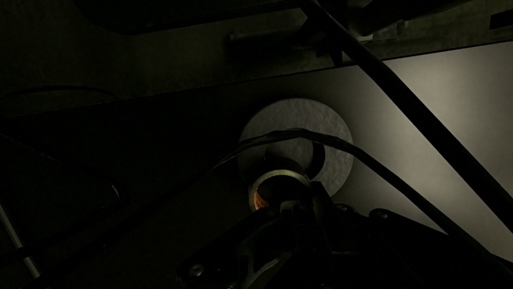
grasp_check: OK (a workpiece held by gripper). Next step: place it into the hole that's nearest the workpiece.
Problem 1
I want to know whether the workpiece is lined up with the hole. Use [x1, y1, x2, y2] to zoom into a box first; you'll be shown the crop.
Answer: [190, 99, 380, 289]
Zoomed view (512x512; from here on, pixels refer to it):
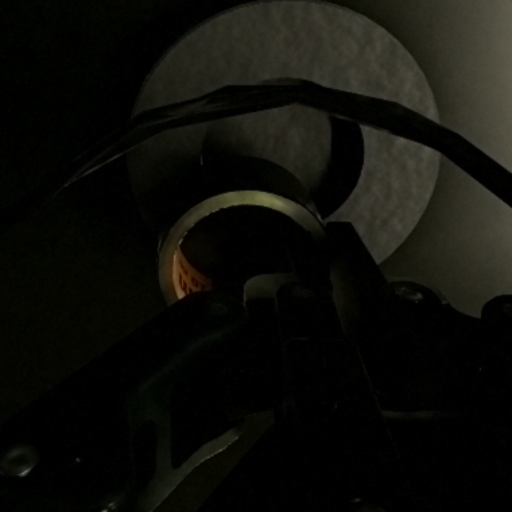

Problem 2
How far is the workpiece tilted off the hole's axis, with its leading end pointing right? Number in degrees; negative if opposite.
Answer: +1

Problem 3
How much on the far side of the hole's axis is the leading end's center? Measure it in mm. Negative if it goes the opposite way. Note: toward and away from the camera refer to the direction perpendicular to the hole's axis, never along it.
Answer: +18

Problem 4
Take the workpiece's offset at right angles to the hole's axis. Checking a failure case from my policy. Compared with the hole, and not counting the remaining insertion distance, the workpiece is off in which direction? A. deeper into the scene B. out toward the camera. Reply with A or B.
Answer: A

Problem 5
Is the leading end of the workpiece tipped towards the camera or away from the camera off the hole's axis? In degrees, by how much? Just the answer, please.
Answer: 1° towards

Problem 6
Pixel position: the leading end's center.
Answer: (238, 228)

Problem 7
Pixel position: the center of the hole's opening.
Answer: (282, 157)

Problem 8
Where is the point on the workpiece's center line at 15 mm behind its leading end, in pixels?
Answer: (241, 251)

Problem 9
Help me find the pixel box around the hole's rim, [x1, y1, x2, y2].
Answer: [201, 77, 364, 232]

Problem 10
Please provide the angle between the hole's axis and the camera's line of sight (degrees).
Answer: 19

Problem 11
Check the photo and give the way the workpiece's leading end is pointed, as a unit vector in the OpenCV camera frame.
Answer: [0.04, -0.28, 0.96]

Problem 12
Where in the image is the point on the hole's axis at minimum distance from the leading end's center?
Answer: (282, 159)

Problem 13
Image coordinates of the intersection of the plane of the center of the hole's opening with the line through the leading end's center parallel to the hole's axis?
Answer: (237, 225)

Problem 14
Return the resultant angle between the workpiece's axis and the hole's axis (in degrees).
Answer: 1
